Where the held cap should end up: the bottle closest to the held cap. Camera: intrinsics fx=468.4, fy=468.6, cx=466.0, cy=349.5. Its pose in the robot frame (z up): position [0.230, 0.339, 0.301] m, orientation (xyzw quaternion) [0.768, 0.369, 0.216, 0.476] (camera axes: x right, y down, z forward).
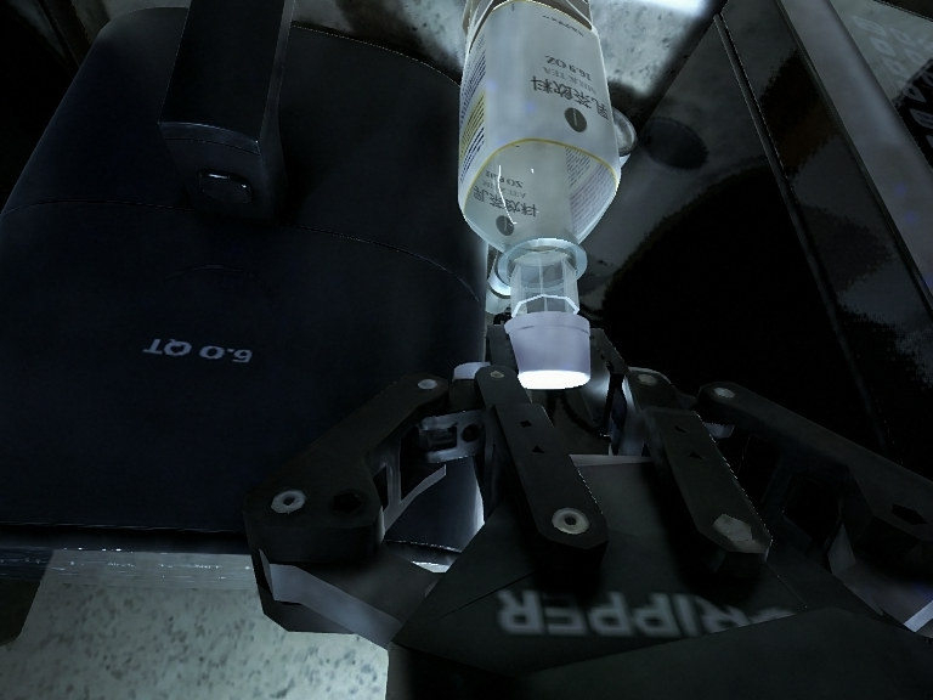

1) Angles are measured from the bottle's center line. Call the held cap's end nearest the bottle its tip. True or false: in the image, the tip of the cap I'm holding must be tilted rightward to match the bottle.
False

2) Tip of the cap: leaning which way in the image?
Right

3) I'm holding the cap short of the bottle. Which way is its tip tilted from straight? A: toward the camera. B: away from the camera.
A

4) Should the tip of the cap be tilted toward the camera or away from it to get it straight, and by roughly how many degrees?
Away from the camera, 11°
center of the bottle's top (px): (544, 313)

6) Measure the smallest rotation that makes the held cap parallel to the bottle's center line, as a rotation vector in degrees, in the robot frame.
[-7, -9, 0]

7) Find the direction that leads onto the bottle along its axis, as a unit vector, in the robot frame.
[0.00, 0.00, -1.00]
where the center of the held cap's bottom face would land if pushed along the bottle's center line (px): (545, 312)

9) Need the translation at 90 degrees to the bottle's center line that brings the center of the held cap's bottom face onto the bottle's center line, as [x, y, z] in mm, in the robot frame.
[0.2, -0.3, 0.0]
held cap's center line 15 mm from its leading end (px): (547, 367)
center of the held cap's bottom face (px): (546, 325)
